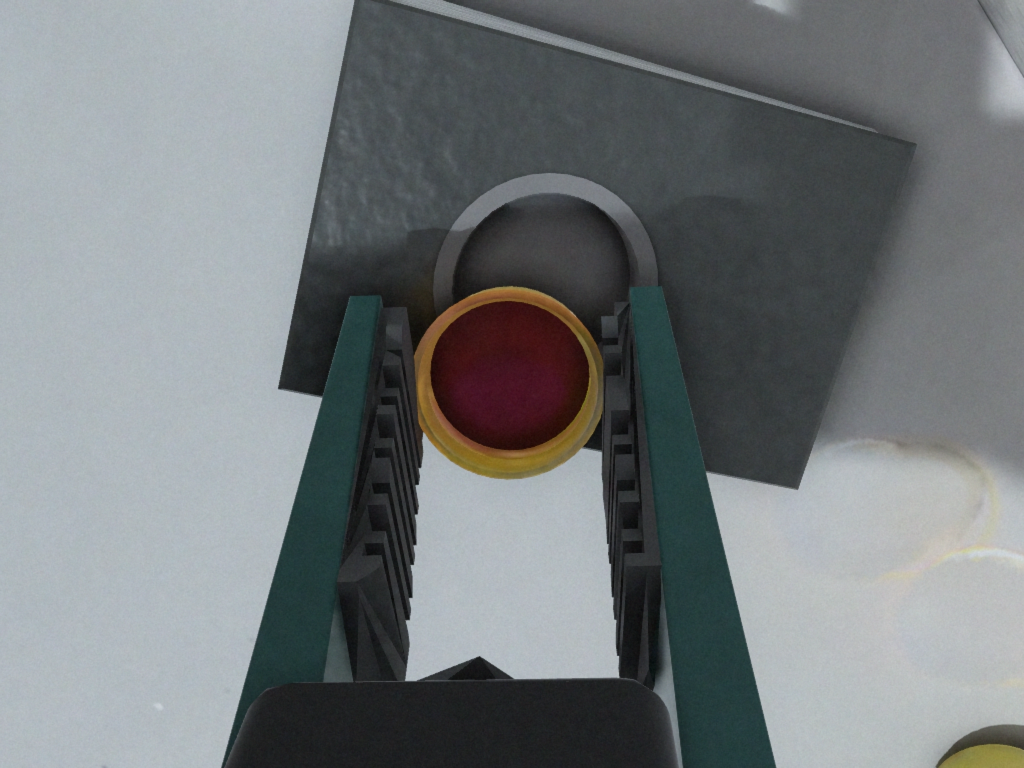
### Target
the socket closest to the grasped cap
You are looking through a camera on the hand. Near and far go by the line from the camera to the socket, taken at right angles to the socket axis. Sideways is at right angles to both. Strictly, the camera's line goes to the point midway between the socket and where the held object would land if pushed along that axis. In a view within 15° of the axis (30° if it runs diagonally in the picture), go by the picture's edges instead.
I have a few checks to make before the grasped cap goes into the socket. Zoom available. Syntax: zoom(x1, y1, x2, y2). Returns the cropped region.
zoom(240, 90, 750, 600)
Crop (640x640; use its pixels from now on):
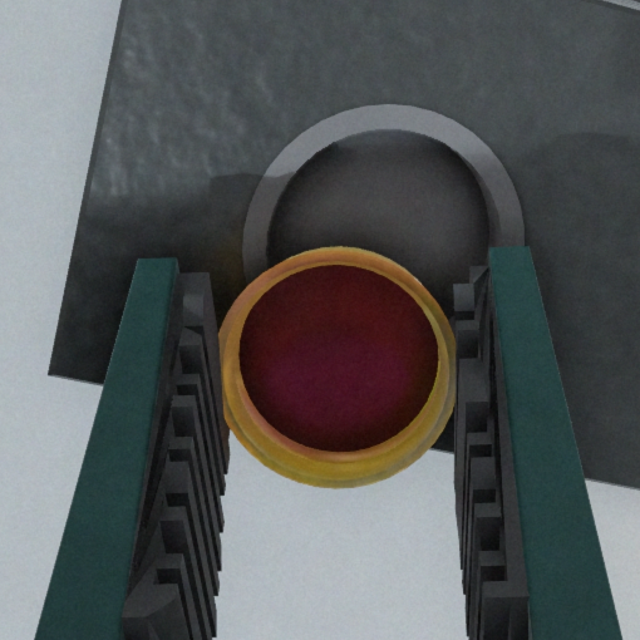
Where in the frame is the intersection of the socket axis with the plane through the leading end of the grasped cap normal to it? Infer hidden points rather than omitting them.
(391, 256)
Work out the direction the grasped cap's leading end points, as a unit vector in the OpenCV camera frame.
[0.04, -0.25, 0.97]
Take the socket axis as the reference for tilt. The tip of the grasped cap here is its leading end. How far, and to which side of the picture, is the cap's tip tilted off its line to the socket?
7.1° to the right
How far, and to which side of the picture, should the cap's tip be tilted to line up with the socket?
7.1° to the left
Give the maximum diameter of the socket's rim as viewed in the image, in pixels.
239
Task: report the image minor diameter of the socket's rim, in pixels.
228
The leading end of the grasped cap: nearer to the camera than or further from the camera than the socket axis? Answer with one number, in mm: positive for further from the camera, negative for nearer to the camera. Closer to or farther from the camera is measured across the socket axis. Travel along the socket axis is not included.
7
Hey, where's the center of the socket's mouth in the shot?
(385, 249)
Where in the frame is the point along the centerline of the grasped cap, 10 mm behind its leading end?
(335, 372)
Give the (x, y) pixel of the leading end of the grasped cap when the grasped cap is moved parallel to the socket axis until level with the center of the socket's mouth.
(335, 341)
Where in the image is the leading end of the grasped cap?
(339, 350)
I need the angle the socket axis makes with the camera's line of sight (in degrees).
15.3
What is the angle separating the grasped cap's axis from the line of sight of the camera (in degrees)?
14.1
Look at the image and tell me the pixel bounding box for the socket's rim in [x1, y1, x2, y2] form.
[266, 129, 501, 362]
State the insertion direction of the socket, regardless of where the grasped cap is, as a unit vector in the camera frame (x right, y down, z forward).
[-0.13, -0.30, 0.95]
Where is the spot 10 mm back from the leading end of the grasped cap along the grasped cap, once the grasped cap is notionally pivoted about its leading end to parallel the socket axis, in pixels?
(351, 376)
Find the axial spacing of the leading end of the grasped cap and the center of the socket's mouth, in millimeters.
4
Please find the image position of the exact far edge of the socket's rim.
(441, 346)
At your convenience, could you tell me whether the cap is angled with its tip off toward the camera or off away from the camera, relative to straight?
Away
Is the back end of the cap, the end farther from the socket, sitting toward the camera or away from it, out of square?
Toward the camera
